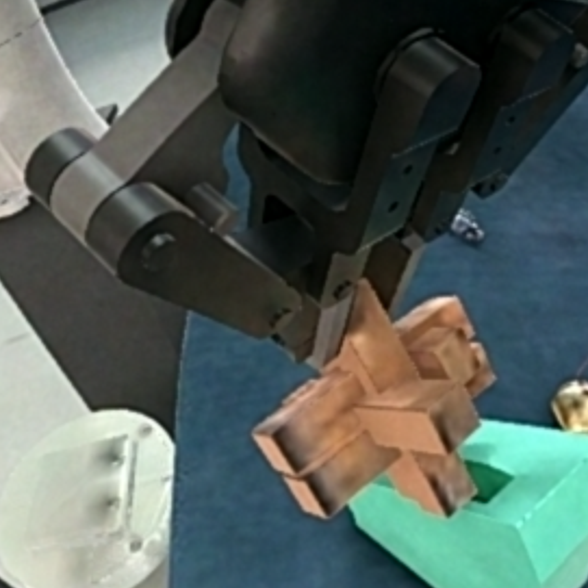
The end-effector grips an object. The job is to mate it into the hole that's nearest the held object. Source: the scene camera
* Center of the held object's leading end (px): (438, 495)
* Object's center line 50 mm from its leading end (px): (366, 360)
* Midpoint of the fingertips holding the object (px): (334, 307)
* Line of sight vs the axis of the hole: 61°
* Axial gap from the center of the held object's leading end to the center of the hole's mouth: 0 mm
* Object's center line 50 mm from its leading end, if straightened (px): (366, 359)
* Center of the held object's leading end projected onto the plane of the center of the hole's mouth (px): (438, 495)
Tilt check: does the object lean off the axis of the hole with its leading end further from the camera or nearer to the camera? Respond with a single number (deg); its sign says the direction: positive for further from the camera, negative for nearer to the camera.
+1
